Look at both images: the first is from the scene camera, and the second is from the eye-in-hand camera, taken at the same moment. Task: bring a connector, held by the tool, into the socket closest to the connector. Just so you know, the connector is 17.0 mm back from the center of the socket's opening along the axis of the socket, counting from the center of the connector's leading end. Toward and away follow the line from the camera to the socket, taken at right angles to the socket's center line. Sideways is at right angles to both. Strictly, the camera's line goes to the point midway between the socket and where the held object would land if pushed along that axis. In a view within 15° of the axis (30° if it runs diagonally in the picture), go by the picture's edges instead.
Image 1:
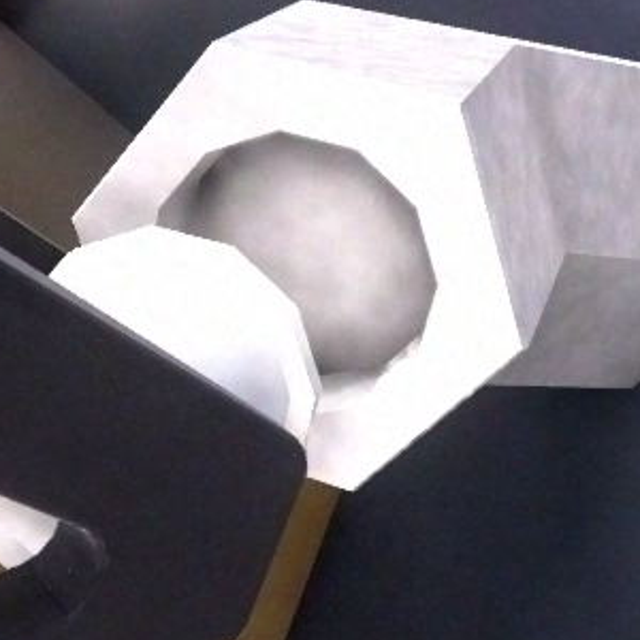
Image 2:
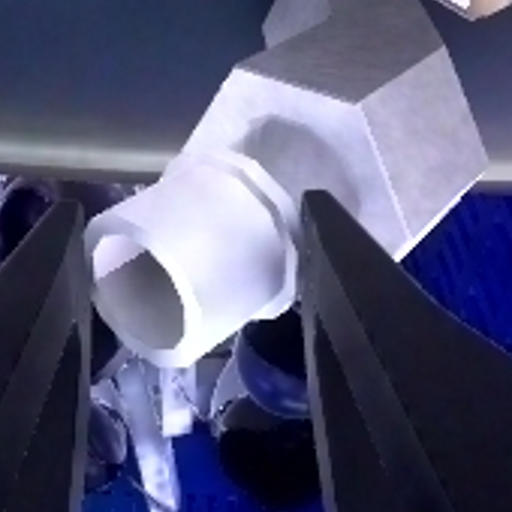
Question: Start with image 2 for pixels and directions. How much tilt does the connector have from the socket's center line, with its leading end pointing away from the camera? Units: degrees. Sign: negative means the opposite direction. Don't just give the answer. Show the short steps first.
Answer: Leading end at x=235, y=230
10 mm back along its center line: x=180, y=266
If it were straight, that would be at x=184, y=264
The difference has a component of 4.0 px farther from the camera
At about 5.31 px/mm, that's 4.0 / 5.31 = 0.8 mm
Its rear end leans asin(0.8 / 10) = 5° that way, so its leading end points closer to the camera
So: -5

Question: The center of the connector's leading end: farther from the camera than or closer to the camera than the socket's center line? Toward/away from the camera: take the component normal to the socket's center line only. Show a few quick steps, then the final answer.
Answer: Image 2: leading end at x=235, y=230, socket at x=286, y=195
Image 1: leading end at x=163, y=382, socket at x=285, y=281
Let g be the gap along the axis, d the offset away from image 2's camera, and s the offset downward in image 2
s ≈ 0.2 mm
In image 2 it looks 7.8 mm out along the axis: 0.68 g + 0.73 d = 7.8
In image 1 it looks 11.6 mm out along the axis: 0.41 g - 0.89 d - 0.22 s = 11.6
Solving: g = 17.1 mm, d = -5.2 mm
So: closer

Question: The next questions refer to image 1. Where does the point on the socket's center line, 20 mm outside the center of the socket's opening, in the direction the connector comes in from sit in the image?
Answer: x=204, y=366

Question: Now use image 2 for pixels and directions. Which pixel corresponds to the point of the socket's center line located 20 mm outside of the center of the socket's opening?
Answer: x=196, y=255

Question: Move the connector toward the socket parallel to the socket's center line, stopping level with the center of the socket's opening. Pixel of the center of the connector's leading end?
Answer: x=309, y=180

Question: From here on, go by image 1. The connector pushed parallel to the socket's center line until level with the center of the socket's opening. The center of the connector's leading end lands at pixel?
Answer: x=235, y=310
